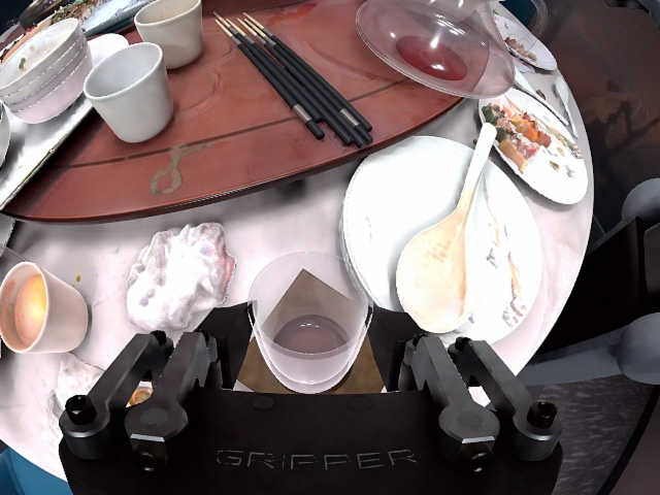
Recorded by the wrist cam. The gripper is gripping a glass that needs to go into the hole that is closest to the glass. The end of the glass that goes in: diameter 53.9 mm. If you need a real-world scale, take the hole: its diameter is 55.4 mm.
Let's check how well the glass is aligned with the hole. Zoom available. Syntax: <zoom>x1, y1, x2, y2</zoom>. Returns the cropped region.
<zoom>240, 230, 450, 440</zoom>
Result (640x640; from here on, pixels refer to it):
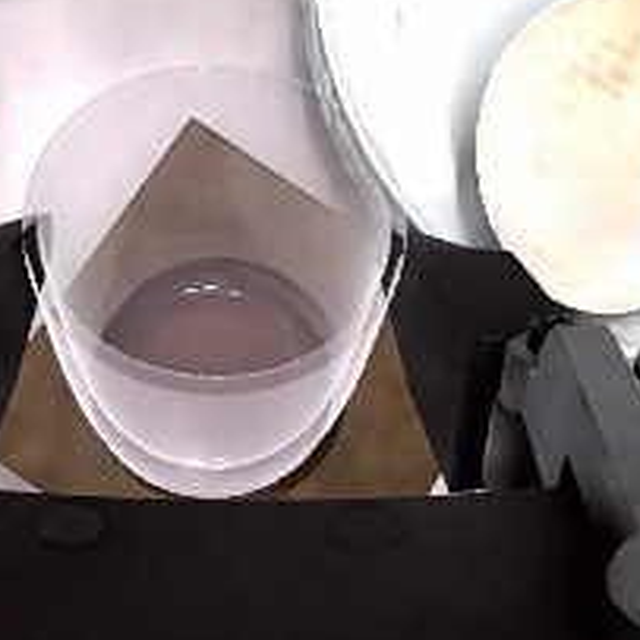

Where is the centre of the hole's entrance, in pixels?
x=220, y=384

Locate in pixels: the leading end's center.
x=210, y=384

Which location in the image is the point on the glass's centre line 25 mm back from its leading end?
x=211, y=335

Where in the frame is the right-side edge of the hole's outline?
x=348, y=383

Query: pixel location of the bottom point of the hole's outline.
x=220, y=510

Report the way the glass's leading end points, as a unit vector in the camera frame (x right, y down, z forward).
[-0.07, 0.66, 0.75]

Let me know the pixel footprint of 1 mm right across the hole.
4.7

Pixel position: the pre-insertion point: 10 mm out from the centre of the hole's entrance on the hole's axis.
x=224, y=384

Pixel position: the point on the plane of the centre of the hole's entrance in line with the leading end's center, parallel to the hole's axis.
x=208, y=384

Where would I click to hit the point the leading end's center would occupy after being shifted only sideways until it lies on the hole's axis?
x=224, y=384

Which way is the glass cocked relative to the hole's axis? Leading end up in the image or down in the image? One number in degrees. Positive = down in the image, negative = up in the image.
+21

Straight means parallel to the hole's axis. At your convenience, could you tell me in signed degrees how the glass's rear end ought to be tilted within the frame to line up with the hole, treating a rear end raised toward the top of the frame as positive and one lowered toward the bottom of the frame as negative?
-21°

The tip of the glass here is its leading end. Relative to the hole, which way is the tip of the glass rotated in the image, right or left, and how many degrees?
Right, 3 degrees

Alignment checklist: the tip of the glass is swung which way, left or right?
right

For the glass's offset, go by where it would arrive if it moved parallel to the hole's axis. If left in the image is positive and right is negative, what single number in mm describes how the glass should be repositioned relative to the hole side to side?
-2.7 mm

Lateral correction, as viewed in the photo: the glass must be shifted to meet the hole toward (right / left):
Right
